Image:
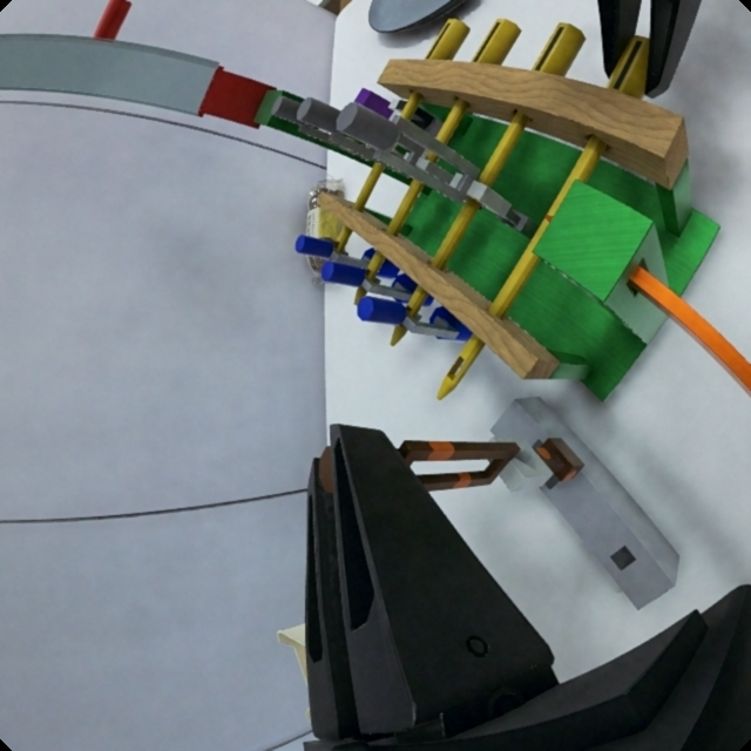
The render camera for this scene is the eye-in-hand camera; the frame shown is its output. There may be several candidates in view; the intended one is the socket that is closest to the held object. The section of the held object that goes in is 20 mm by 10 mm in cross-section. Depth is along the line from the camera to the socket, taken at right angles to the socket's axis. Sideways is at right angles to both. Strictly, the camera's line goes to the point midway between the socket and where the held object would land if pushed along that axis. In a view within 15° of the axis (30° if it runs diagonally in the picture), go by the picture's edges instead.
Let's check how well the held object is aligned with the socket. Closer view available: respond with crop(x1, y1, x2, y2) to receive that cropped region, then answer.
crop(490, 400, 670, 580)
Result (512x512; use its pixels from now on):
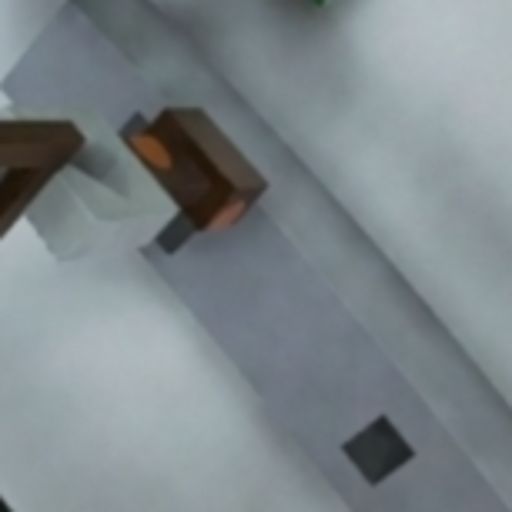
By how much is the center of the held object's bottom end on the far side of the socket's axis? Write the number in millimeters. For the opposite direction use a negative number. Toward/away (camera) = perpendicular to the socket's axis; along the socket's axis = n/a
-17.4
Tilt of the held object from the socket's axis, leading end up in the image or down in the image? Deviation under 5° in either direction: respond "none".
down
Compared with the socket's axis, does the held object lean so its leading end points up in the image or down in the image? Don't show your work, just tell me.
down
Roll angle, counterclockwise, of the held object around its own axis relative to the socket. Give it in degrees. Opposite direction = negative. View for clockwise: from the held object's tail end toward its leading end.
3
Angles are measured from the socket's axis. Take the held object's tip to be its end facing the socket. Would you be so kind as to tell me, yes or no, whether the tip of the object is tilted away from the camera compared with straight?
No
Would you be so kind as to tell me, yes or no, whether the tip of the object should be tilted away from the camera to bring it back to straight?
Yes
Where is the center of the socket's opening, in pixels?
(154, 183)
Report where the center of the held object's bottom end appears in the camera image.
(218, 165)
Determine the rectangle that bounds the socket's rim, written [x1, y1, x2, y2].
[88, 109, 223, 257]
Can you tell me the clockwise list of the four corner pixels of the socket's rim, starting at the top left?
(137, 109), (223, 205), (169, 257), (88, 163)
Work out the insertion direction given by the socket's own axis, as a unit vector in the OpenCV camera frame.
[0.75, 0.01, 0.67]
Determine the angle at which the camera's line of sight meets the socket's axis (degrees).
24
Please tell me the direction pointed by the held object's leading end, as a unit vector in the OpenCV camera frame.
[0.82, 0.14, 0.56]
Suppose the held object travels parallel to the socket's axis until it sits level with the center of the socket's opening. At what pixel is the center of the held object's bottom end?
(234, 155)
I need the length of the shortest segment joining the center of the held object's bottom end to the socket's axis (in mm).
17.7
